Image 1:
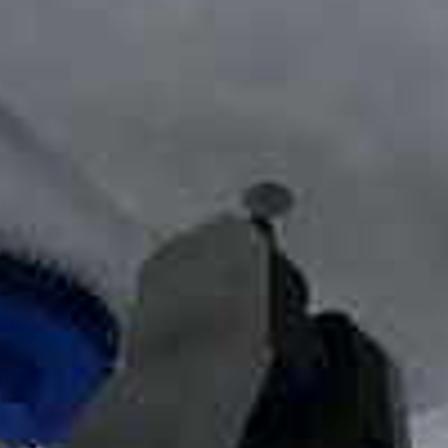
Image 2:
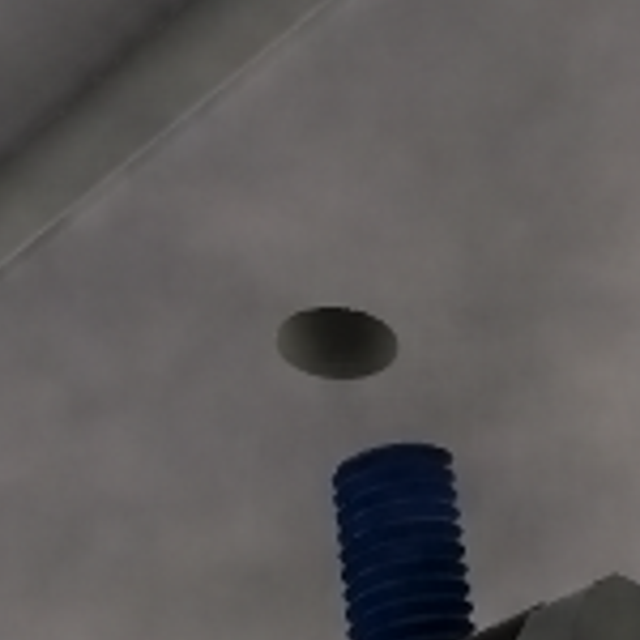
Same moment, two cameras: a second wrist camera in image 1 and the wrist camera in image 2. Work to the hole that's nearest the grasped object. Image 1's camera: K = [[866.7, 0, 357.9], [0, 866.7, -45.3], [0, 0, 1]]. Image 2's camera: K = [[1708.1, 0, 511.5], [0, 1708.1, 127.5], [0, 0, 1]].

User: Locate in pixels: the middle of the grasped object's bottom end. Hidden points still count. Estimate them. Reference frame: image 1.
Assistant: [247, 236]
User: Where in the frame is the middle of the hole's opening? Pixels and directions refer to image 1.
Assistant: [266, 201]
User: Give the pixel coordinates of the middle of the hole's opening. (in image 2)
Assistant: [336, 345]
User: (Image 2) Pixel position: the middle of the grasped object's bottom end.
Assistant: [392, 464]
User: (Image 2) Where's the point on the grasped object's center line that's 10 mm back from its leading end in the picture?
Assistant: [409, 611]
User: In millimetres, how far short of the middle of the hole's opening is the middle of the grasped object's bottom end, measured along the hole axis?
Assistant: 12 mm
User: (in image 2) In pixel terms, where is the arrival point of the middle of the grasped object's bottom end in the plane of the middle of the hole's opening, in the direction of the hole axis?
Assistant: [402, 315]
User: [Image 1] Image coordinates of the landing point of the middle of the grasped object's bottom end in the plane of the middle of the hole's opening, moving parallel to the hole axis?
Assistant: [250, 178]
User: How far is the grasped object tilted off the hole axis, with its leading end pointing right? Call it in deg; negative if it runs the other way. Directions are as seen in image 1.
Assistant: -12
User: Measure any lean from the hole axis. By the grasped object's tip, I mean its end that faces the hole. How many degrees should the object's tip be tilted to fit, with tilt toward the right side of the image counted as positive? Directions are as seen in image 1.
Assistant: 12°
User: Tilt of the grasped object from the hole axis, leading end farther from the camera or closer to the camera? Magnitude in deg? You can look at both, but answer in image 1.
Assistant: Farther, 8°
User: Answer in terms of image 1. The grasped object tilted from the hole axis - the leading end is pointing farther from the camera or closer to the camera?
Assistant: Farther
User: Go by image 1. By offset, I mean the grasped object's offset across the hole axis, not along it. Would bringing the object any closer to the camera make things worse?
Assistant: Yes
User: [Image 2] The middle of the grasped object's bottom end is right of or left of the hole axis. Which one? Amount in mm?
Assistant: Right, 5 mm
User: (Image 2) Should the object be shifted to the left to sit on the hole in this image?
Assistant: Yes
